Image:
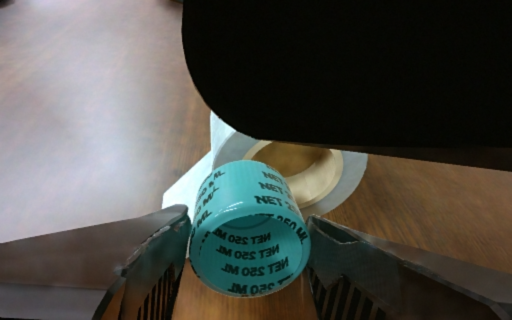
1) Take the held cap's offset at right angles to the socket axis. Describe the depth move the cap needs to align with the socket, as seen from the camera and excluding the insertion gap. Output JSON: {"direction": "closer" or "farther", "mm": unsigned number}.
{"direction": "farther", "mm": 5.1}
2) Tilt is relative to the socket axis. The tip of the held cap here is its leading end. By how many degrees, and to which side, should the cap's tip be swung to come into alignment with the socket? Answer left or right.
2 degrees, right
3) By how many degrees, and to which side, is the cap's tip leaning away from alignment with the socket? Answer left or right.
2 degrees, left
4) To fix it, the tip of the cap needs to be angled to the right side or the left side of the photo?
It needs to be angled to the right side.
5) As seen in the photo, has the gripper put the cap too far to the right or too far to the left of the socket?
It has put it too far to the left.
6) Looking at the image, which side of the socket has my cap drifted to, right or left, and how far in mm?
Left, 18.2 mm
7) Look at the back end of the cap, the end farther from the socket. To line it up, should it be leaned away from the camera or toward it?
Away
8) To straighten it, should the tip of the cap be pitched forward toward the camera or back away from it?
The tip should be pitched forward toward the camera.
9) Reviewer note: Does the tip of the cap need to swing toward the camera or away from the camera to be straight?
The tip needs to swing 12° toward the camera.
